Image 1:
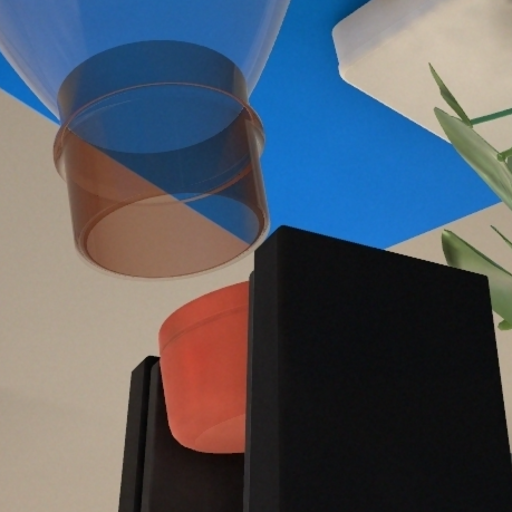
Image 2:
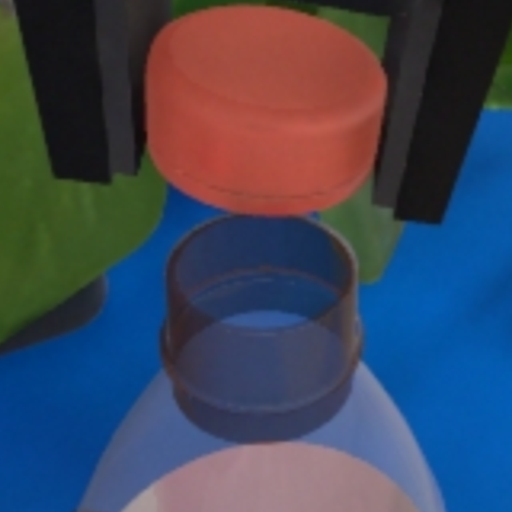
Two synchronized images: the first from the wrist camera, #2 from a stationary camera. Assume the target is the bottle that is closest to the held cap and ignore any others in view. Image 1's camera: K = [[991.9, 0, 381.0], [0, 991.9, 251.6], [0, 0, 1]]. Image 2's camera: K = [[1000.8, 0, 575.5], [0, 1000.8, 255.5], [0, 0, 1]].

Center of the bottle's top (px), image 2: [264, 267]
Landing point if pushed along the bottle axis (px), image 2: [264, 212]
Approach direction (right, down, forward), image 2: [-0.20, 0.73, 0.66]
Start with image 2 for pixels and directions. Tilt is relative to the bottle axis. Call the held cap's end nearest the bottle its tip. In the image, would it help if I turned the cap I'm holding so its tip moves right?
Yes
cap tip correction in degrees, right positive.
4
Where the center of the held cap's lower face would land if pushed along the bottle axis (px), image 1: [257, 240]
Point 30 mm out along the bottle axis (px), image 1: [205, 459]
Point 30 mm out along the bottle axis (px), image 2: [264, 83]
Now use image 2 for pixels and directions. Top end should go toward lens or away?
toward
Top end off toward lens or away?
away
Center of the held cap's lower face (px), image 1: [271, 315]
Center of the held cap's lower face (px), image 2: [264, 150]
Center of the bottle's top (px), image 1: [174, 238]
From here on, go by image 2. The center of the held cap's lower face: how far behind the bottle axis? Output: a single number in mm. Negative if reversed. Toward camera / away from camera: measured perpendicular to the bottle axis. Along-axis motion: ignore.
11.6
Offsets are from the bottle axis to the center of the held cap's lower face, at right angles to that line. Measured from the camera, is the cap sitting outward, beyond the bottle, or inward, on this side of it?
Outward
